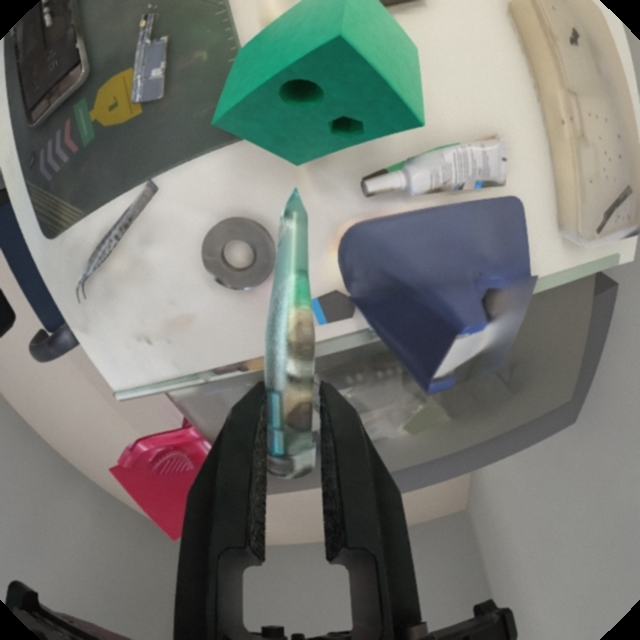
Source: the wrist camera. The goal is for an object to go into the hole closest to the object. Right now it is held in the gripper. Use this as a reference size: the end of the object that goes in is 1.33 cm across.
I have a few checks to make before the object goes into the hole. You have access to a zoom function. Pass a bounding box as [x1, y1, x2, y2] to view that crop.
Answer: [90, 40, 460, 410]
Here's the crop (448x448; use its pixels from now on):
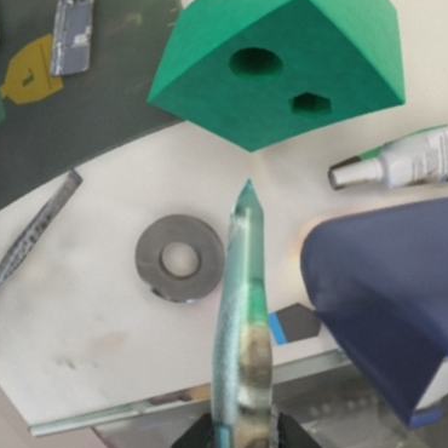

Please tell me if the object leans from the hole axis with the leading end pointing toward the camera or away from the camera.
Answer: toward

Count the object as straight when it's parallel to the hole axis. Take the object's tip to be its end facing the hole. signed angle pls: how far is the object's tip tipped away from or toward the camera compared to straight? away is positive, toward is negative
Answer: -6°

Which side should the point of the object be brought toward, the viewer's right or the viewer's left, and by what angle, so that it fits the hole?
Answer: The viewer's right, 5°

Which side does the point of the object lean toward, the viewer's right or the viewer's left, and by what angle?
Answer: The viewer's left, 5°

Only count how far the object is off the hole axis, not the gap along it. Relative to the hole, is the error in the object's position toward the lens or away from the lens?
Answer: Away from the lens

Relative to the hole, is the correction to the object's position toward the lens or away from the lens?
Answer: Toward the lens
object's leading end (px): (249, 176)
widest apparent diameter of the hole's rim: 55 px
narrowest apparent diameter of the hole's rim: 34 px
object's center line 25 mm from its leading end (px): (244, 276)
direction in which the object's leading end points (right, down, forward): [0.04, -0.99, -0.12]
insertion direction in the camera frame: [0.10, -0.99, -0.01]
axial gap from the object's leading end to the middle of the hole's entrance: 32.8 mm
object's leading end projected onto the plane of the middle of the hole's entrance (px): (264, 79)
